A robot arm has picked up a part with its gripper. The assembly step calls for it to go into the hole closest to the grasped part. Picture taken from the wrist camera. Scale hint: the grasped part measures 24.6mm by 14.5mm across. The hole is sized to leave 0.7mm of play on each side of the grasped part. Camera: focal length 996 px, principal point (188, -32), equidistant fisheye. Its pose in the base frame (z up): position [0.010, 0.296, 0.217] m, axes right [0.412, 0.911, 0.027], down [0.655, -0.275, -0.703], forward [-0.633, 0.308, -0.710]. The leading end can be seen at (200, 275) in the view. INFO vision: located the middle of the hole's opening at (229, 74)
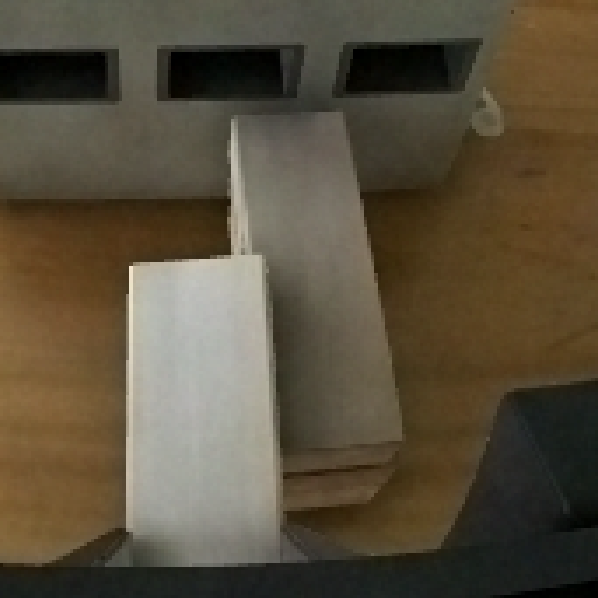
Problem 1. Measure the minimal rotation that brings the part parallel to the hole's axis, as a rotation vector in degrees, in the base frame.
[0, 0, 2]
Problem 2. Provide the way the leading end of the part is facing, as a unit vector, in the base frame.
[-0.92, 0.39, 0.00]
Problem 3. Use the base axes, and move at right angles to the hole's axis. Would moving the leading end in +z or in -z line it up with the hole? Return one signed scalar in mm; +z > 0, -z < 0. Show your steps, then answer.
Move right ≈ 8.7 mm, along [0.37, 0.93, 0.09]
Move away from the camera ≈ 0.5 mm, along [0.03, 0.08, -1.00]
z: 8.7 × 0.09 + 0.5 × -1.0 = 0.3 mm
Answer: 0.3
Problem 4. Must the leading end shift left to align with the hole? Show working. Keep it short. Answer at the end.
Leading end at (200, 275), hole at (229, 74)
Gap along the axis ≈ 47.7 mm
Pushed straight in, it lands at (188, 75)
Its miss has a component of 40.7 px left
Scale that way ≈ 4.68 px/mm
Offset = 40.7 / 4.68 = 8.7 mm
Answer: no
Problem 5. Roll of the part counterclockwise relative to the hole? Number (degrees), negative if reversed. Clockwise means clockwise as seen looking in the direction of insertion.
9
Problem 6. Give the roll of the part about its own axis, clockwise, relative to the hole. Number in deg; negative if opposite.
-9
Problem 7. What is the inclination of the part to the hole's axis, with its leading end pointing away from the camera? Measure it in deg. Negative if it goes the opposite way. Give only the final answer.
0
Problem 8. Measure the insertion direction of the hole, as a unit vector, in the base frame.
[-0.93, 0.37, 0.00]
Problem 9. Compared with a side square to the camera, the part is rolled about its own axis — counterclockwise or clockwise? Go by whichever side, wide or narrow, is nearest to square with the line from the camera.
counterclockwise
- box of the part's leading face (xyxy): [128, 251, 269, 296]
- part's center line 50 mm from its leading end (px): (208, 538)
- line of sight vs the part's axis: 63°
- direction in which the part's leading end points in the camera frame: [-0.02, -0.71, 0.71]
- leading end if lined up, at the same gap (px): (247, 273)
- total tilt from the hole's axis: 2°
